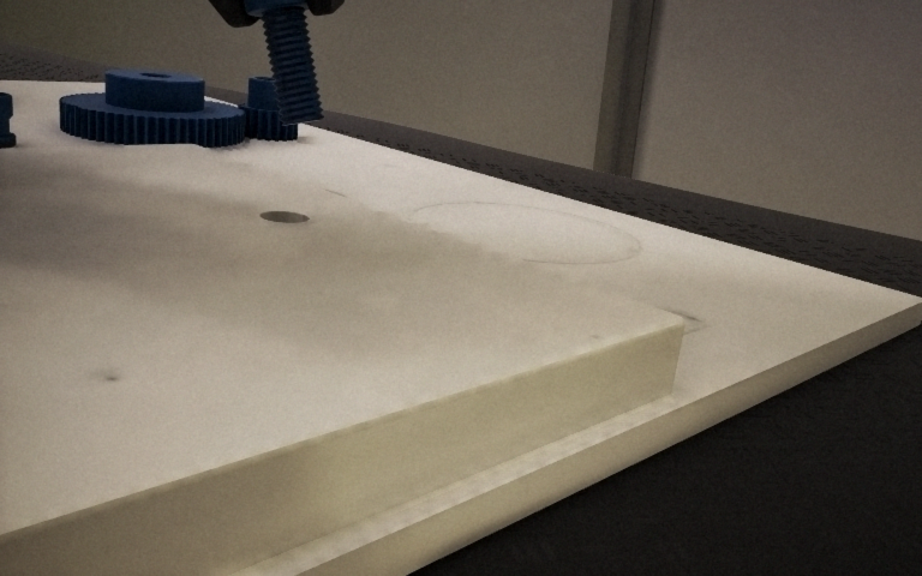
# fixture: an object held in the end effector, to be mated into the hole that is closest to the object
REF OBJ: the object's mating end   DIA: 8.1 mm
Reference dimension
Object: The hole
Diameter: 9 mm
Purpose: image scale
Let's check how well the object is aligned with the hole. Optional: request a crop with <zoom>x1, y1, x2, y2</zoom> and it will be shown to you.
<zoom>90, 0, 440, 350</zoom>
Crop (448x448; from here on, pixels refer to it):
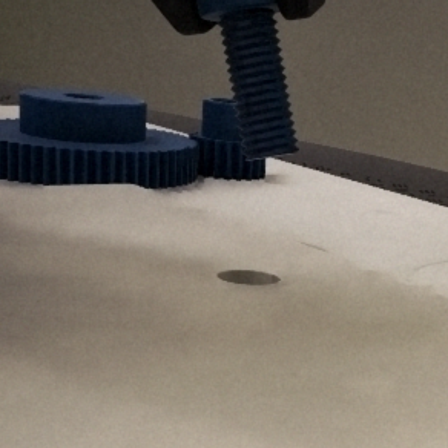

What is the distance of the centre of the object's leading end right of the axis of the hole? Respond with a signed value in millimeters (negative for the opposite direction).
2.4

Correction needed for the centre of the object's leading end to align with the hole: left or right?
left

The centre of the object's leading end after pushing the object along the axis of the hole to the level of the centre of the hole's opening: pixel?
(265, 277)

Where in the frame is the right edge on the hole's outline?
(279, 278)

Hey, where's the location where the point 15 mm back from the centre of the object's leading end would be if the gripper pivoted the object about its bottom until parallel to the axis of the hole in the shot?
(278, 49)

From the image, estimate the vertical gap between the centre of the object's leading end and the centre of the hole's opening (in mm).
17.9

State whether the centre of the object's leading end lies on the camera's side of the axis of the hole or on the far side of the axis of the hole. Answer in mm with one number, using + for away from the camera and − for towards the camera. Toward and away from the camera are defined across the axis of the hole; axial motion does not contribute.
0.1

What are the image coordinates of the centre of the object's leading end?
(272, 156)

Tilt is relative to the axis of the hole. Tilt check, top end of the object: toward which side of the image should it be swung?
Right

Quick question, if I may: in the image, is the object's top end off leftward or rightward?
It is off 14° leftward.

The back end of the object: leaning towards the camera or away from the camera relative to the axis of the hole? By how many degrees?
9° away

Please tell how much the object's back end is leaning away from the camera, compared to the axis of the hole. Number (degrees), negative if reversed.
9

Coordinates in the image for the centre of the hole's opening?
(248, 276)

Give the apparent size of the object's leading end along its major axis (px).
57

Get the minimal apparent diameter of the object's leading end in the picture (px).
1

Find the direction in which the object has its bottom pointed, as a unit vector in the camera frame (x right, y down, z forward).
[0.15, 0.97, 0.18]

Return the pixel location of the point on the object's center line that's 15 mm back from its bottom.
(252, 50)
